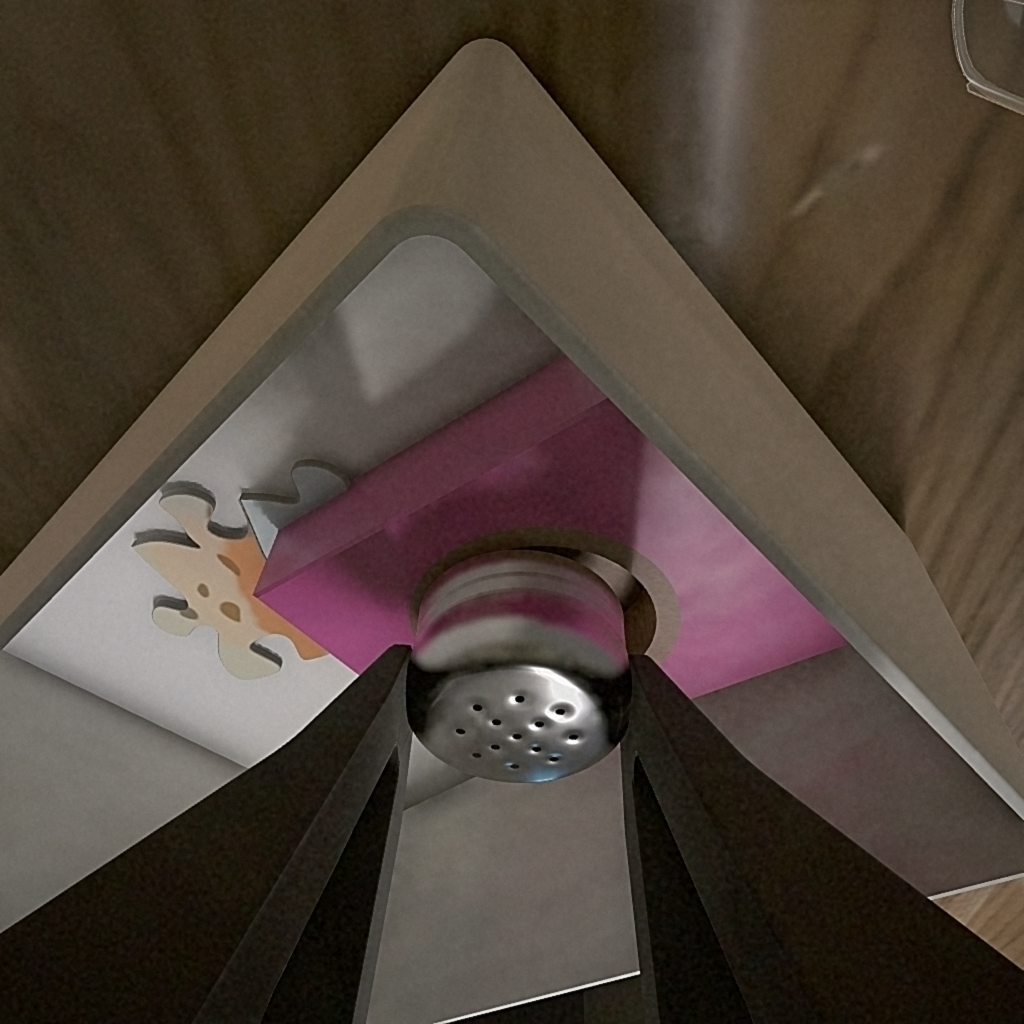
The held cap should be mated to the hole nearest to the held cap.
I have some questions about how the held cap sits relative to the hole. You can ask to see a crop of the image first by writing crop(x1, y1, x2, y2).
crop(350, 470, 860, 980)
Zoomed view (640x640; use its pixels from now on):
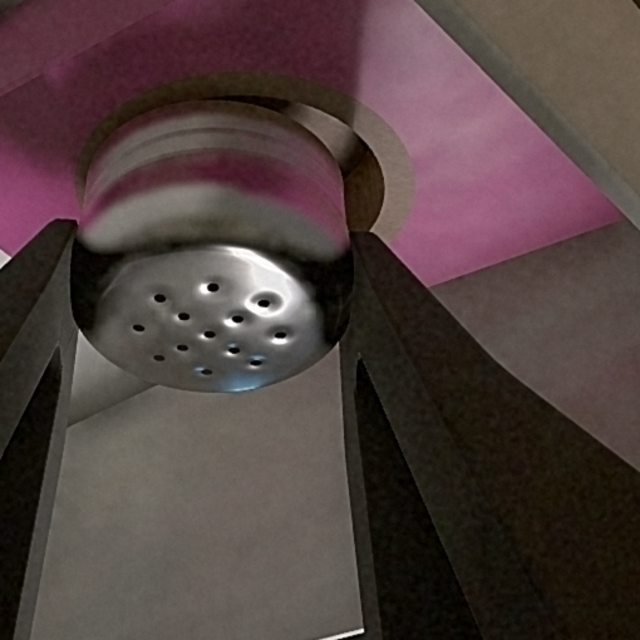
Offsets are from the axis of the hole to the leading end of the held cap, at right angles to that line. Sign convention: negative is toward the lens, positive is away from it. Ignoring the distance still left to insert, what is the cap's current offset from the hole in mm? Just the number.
-2.0
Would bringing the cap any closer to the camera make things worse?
Yes
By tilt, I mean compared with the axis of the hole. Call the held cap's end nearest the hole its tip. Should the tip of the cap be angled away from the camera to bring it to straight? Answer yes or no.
no
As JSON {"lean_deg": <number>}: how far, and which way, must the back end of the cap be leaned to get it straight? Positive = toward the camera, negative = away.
{"lean_deg": -2}
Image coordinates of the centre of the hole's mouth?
(243, 196)
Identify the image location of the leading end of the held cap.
(214, 194)
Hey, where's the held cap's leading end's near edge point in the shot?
(215, 98)
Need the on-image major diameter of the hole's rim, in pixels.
281
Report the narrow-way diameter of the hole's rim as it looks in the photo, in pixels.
184
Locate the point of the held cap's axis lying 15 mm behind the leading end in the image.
(211, 289)
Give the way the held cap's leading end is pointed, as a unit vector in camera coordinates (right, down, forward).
[0.03, -0.62, 0.78]
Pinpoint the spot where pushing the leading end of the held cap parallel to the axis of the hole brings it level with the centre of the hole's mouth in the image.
(214, 186)
